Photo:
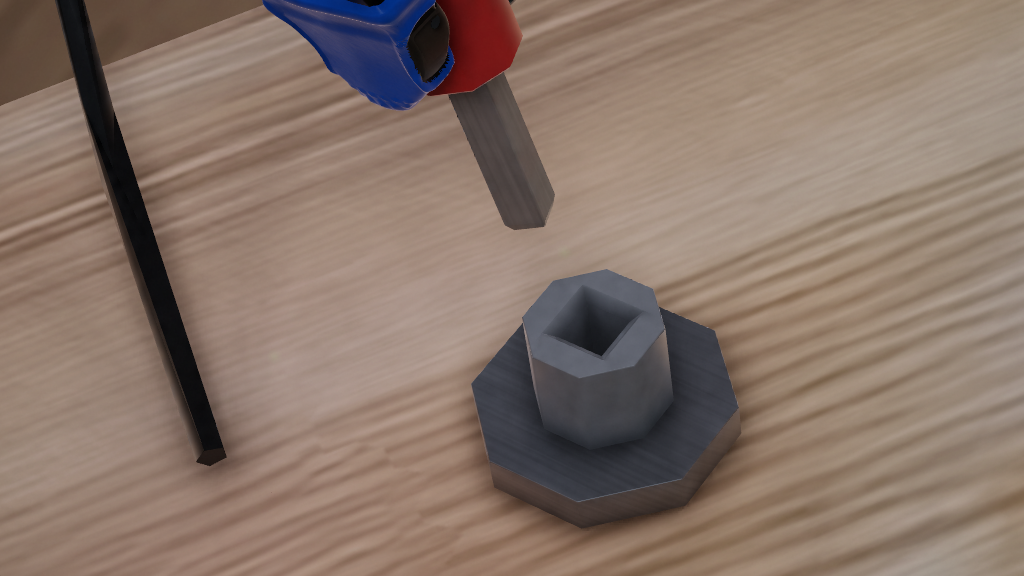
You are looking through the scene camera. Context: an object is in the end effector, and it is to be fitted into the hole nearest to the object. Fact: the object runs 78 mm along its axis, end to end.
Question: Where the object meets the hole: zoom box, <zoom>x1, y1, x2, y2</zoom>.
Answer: <zoom>330, 40, 680, 390</zoom>
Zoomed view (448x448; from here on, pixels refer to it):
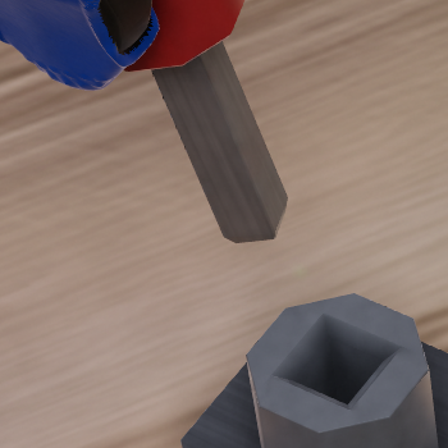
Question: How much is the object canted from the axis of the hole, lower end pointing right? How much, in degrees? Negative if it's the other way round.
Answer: 12
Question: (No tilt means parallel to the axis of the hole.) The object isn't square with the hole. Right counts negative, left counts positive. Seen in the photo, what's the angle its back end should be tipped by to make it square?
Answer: -12°
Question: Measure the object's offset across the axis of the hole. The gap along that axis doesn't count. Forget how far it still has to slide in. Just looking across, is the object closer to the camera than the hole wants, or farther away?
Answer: farther away
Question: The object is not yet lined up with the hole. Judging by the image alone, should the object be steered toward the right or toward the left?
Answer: Toward the right
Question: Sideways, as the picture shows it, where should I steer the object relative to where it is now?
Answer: Further right
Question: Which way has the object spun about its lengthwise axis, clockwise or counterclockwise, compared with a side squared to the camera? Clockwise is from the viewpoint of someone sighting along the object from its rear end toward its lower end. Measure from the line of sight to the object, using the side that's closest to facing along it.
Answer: clockwise
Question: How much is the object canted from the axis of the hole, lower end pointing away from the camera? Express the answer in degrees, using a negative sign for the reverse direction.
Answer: -11
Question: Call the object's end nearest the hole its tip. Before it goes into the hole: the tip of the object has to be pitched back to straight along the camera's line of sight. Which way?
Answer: Away from the lens
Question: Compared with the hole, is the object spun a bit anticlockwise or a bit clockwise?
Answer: anticlockwise
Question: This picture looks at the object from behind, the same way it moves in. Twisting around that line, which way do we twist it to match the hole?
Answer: Clockwise.
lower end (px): (260, 228)
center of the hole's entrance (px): (336, 361)
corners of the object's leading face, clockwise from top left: (242, 213), (291, 208), (278, 243), (229, 248)
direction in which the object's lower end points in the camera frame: [0.33, 0.75, 0.58]
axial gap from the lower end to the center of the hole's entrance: 2.57 cm
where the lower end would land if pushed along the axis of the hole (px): (280, 354)
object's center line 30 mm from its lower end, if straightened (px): (235, 68)
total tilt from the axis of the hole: 16 degrees
